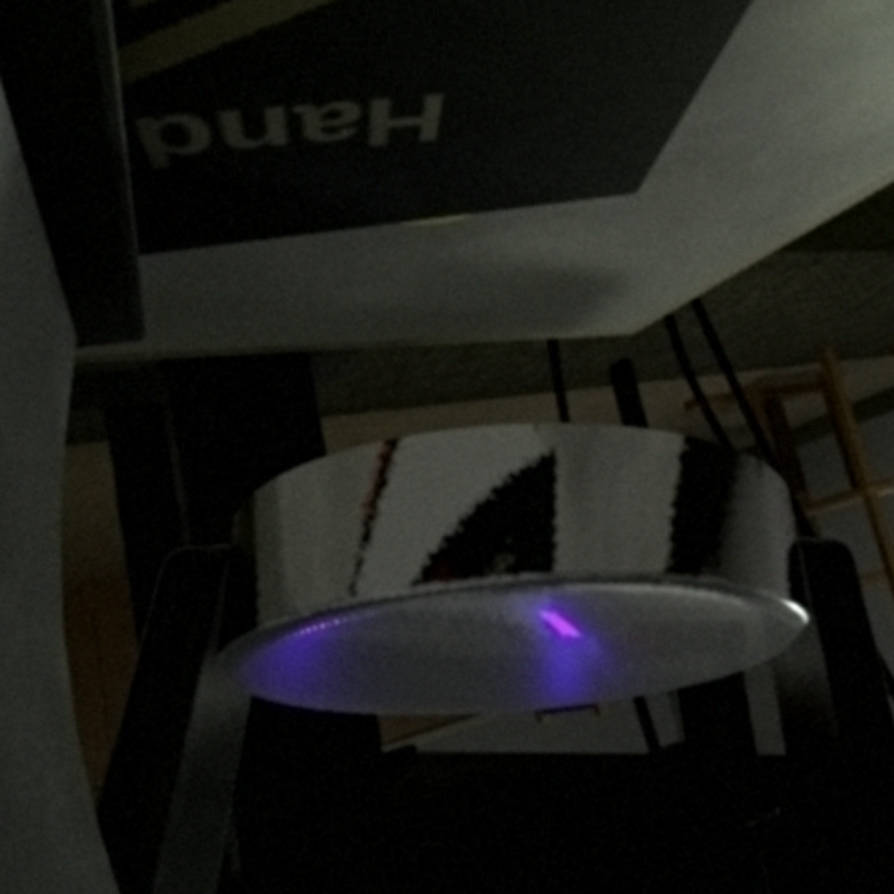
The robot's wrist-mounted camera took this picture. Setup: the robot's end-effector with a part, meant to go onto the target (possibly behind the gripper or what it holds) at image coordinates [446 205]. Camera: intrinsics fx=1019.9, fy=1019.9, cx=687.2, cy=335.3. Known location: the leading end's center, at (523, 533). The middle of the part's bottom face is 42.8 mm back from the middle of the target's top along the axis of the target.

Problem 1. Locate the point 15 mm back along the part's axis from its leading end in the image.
(527, 664)
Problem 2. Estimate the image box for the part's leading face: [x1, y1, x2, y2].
[232, 423, 787, 604]
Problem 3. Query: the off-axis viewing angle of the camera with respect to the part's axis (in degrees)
72°
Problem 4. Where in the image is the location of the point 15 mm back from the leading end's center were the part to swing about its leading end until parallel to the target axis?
(552, 662)
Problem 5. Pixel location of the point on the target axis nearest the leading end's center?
(521, 534)
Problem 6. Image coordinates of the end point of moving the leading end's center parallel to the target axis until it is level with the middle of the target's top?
(448, 203)
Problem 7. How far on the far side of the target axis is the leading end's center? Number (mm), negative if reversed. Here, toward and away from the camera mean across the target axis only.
-0.4
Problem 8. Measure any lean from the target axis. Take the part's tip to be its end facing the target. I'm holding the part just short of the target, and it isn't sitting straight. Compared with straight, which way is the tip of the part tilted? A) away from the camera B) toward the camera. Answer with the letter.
A
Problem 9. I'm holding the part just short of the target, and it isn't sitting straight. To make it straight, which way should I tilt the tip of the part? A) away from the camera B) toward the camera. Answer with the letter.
B
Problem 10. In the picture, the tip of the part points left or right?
right
